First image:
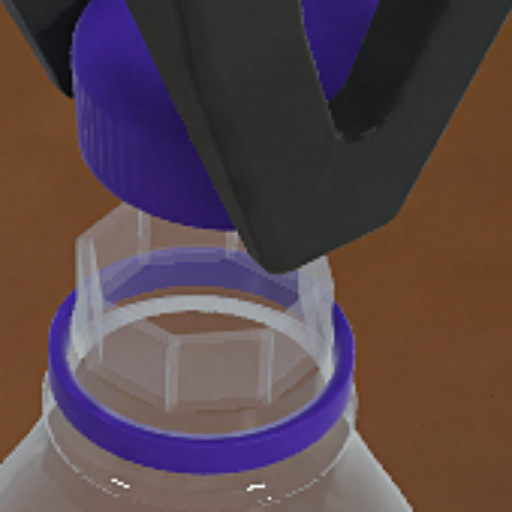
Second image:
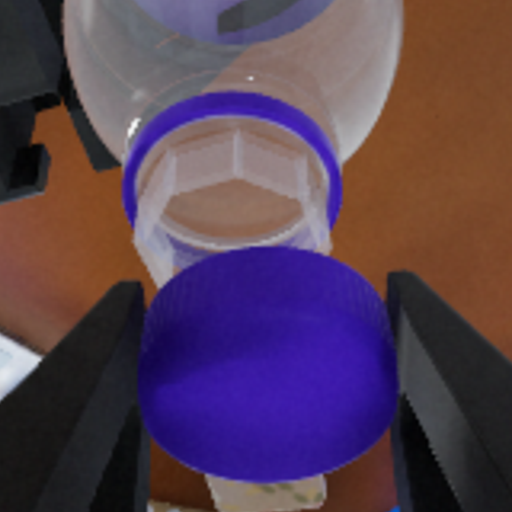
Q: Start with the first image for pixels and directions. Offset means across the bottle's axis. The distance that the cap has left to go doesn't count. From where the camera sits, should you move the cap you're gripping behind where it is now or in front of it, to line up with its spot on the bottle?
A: In front

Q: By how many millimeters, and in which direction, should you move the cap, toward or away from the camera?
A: 6.7 mm toward the camera

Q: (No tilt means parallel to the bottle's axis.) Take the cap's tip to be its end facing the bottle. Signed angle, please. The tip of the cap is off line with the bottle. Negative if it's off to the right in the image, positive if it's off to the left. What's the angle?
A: -2°

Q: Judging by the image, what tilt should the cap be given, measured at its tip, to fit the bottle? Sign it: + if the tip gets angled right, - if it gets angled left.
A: -2°

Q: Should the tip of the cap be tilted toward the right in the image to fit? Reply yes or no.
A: no

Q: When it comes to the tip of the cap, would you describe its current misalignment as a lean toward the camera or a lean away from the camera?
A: Away

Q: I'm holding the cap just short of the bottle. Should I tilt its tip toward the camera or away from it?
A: Toward the camera.

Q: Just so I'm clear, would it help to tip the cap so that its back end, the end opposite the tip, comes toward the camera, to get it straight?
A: No

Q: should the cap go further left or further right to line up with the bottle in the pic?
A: further left

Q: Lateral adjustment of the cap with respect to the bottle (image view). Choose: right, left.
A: Left
